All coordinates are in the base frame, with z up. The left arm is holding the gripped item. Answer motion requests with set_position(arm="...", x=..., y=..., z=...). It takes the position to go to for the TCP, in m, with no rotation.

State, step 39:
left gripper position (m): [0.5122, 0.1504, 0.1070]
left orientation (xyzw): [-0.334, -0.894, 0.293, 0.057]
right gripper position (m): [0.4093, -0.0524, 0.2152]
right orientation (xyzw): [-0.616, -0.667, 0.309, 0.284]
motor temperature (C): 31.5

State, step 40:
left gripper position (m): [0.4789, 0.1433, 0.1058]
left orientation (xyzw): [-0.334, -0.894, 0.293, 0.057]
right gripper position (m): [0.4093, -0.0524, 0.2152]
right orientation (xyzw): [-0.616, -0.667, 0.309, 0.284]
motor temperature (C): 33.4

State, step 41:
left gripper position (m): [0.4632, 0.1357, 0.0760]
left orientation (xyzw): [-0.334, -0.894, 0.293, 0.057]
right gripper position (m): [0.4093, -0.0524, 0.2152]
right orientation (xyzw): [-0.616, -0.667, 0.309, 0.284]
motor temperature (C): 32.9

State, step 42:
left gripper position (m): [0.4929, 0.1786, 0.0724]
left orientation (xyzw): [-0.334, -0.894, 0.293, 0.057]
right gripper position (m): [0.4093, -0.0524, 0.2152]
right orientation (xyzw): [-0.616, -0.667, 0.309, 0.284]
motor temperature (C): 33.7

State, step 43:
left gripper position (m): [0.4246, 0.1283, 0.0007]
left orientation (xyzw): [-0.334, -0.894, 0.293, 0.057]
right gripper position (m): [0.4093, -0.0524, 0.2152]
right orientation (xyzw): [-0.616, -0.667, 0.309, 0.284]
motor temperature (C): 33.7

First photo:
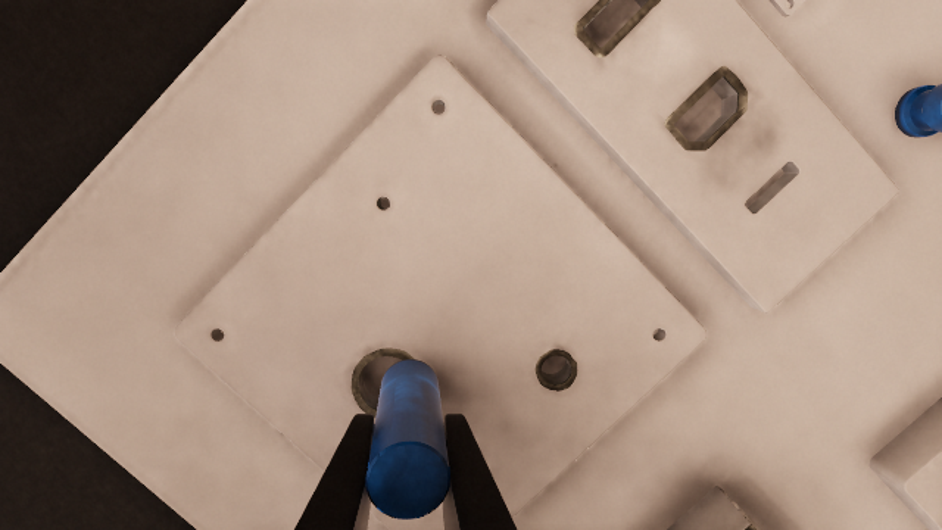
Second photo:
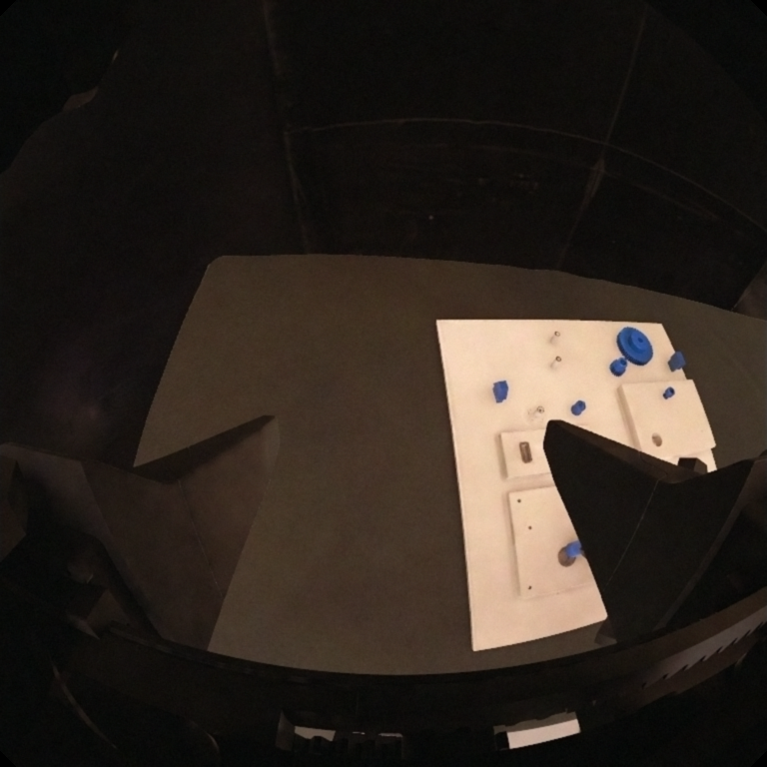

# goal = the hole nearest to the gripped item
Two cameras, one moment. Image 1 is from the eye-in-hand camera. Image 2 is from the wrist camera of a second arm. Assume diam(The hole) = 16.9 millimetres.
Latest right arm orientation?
[-0.616, -0.667, 0.309, 0.284]

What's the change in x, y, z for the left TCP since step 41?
[-0.0386, -0.0074, -0.0753]

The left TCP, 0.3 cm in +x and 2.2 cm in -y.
set_position(arm="left", x=0.4276, y=0.1063, z=0.0007)
